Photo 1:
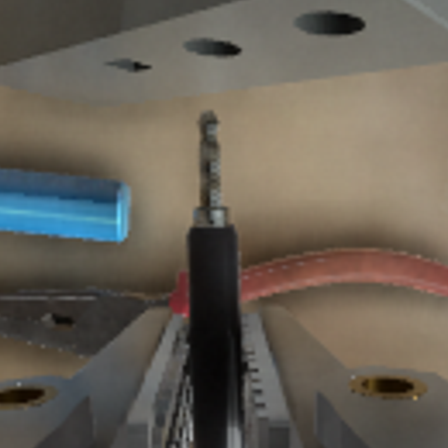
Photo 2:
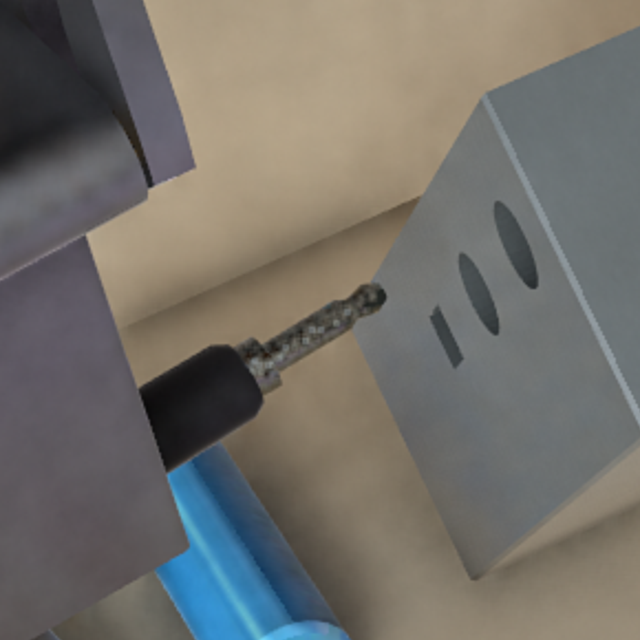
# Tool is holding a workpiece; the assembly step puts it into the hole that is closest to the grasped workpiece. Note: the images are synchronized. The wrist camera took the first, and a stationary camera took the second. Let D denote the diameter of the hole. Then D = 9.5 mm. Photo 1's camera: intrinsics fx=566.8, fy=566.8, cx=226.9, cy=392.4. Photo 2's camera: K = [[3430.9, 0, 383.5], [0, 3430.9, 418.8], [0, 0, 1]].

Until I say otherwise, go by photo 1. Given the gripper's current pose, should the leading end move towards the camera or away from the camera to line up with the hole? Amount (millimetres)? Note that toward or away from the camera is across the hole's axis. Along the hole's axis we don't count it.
away, 5.6 mm
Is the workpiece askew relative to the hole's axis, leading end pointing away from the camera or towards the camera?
towards
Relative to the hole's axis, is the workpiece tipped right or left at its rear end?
right
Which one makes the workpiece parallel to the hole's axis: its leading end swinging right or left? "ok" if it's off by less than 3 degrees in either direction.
right
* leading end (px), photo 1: x=207, y=110
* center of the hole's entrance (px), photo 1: x=212, y=48
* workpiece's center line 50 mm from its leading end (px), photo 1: x=218, y=407
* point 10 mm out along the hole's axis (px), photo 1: x=208, y=117
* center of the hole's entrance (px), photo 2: x=478, y=294
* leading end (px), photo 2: x=383, y=290
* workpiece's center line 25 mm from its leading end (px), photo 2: x=179, y=414
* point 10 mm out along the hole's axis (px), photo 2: x=393, y=331
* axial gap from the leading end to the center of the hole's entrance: 9.9 mm
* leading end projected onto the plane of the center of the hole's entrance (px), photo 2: x=468, y=252
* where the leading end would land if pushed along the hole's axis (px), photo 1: x=212, y=37
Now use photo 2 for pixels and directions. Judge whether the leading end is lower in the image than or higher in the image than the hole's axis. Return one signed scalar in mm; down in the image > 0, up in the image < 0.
-4.4
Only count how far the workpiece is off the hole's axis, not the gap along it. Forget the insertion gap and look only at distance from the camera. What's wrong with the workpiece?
Too close to the camera.
